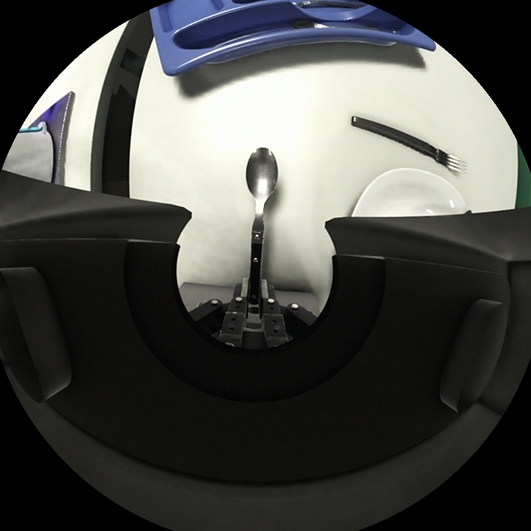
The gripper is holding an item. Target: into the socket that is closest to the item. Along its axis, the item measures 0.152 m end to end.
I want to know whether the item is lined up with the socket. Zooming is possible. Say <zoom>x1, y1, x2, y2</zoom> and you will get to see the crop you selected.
<zoom>210, 240, 310, 340</zoom>
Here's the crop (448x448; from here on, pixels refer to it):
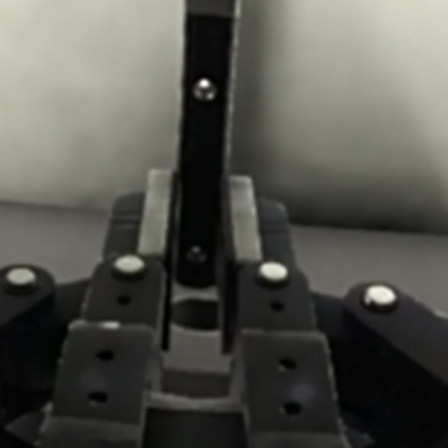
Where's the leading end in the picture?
[195, 288]
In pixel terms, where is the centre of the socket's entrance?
[201, 314]
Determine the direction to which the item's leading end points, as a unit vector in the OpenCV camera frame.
[-0.07, 0.91, 0.40]
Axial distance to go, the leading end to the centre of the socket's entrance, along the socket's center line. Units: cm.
0.95 cm
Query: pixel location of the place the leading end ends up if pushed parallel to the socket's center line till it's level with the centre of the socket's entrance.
[194, 319]
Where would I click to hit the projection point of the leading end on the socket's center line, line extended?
[203, 283]
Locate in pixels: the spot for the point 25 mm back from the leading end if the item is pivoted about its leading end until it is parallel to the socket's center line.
[200, 196]
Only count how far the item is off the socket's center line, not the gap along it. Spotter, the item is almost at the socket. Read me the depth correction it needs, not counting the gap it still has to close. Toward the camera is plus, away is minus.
-2.3 mm
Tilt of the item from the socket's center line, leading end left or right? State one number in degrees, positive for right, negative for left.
0
